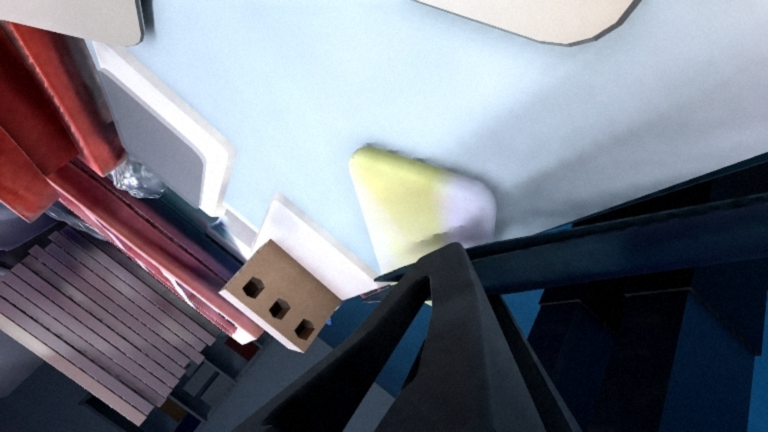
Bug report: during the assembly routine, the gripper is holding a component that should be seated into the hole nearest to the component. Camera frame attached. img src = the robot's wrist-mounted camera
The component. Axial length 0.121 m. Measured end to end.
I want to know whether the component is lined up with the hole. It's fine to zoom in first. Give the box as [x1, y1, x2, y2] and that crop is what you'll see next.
[240, 190, 420, 370]
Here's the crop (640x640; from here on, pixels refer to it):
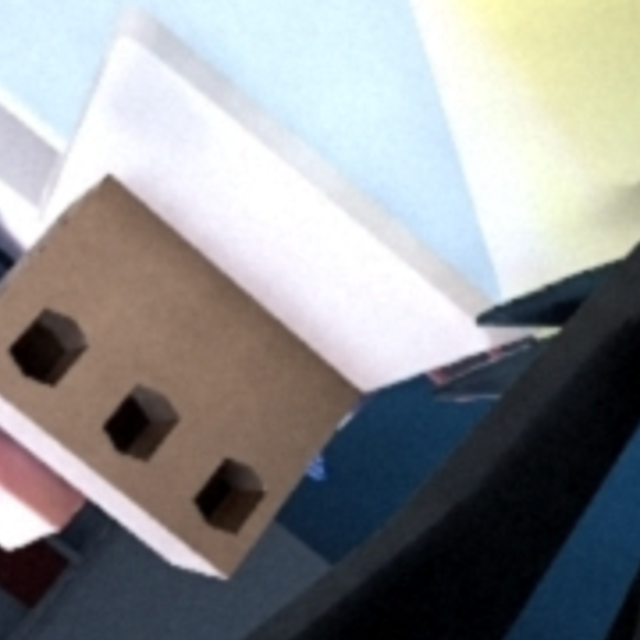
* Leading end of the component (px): [458, 354]
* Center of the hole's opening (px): [141, 423]
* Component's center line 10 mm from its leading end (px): [520, 344]
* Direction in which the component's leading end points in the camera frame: [-0.64, 0.24, 0.73]
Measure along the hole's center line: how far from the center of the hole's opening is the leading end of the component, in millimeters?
Unclear from nearly end-on: roughly 124 to 154 mm. A side view would help.
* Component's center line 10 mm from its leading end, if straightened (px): [502, 348]
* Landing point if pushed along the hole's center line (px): [138, 398]
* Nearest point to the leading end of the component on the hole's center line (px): [465, 400]
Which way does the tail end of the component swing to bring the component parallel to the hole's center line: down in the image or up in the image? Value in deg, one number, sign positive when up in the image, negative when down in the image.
-3
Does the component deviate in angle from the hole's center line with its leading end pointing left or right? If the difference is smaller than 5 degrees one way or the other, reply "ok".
Left
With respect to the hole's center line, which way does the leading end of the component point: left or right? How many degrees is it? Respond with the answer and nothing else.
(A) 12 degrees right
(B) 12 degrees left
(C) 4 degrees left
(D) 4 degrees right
B
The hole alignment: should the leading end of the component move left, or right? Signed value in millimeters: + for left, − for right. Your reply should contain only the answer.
-0.9
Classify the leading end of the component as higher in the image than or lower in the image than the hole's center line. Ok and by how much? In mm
Higher, 4.6 mm
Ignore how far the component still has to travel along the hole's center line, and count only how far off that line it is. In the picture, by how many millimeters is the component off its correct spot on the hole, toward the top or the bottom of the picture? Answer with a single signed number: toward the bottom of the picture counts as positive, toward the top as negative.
-4.6 mm
